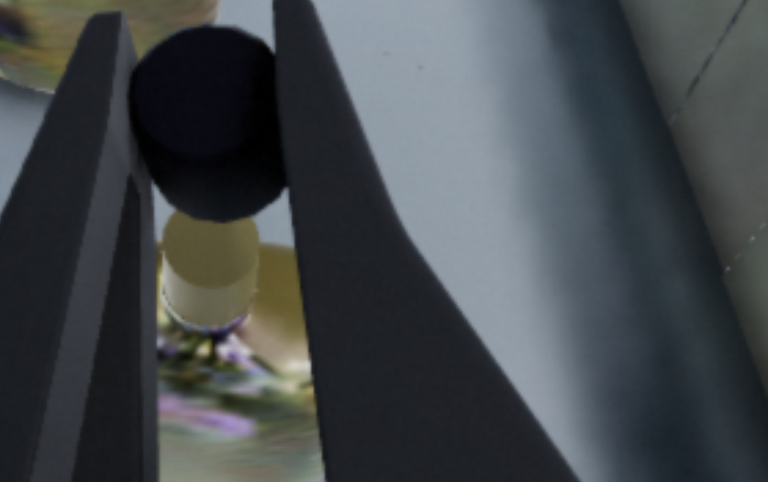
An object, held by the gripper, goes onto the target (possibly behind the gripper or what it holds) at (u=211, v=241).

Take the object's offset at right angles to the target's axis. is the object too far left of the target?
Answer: no
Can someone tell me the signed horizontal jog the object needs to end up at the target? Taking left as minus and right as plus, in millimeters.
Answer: -0.9 mm
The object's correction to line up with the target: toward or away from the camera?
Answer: Away
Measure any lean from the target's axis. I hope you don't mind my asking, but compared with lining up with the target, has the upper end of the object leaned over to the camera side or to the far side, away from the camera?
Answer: Camera side
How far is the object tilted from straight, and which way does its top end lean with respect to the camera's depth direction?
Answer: 3.2 degrees, top end toward the camera
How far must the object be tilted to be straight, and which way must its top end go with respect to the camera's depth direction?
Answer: 3.2 degrees, top end away from the camera
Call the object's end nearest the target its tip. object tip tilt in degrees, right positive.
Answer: 8.2
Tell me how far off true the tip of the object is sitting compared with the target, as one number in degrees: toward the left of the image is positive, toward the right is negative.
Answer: -8.2°
